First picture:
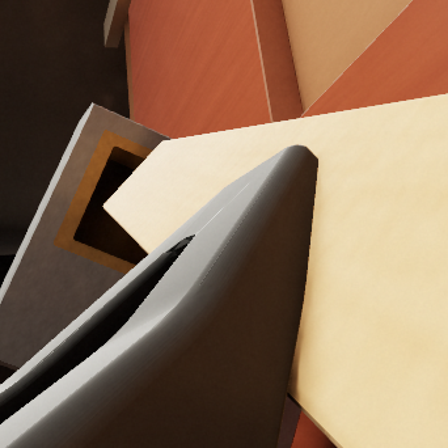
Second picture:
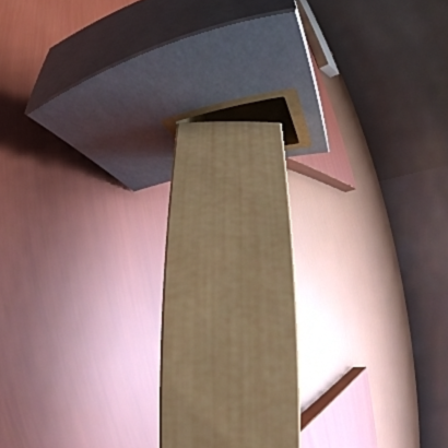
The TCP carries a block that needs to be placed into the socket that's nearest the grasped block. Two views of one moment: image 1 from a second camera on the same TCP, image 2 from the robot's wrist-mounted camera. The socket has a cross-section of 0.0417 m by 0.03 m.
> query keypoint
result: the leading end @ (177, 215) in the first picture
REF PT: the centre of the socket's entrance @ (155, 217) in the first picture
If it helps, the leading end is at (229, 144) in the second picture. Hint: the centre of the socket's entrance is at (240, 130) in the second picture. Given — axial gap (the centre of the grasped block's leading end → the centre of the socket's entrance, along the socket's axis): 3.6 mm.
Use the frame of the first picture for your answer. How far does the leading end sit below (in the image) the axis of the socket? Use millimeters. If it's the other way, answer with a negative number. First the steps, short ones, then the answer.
Leading end at (177, 215), socket at (155, 217)
Gap along the axis ≈ 3.6 mm
Pushed straight in, it lands at (175, 215)
Its miss has a component of 1.5 px toward the top of the picture
Scale that way ≈ 3.34 px/mm
Offset = 1.5 / 3.34 = 0.4 mm
So: -0.4
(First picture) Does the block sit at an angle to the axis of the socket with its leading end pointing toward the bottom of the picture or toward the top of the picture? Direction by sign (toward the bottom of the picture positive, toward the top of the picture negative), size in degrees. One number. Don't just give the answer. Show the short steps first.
Leading end at (177, 215)
50 mm back along its center line: (216, 233)
If it were straight, that would be at (228, 214)
The difference has a component of 19.1 px toward the bottom of the picture
At about 4.43 px/mm, that's 19.1 / 4.43 = 4.3 mm
Its tail end leans asin(4.3 / 50) = 5° that way, so its leading end points toward the top of the picture
So: -5
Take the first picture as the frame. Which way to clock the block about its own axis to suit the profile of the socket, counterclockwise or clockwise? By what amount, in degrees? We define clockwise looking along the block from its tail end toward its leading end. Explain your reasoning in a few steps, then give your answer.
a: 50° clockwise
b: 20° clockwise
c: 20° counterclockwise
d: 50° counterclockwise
Across its leading end, its midline runs from (147, 250) to (206, 182)
Matched to the socket, that would run from (160, 258) to (194, 174)
So it's rolled about 20° clockwise
So: c
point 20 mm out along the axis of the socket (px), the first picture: (170, 216)
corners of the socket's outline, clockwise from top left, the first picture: (114, 145), (231, 196), (198, 290), (72, 239)
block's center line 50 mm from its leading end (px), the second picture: (229, 250)
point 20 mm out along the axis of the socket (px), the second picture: (241, 170)
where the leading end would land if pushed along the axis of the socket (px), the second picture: (229, 137)
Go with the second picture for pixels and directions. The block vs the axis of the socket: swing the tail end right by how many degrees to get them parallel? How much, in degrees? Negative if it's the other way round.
1
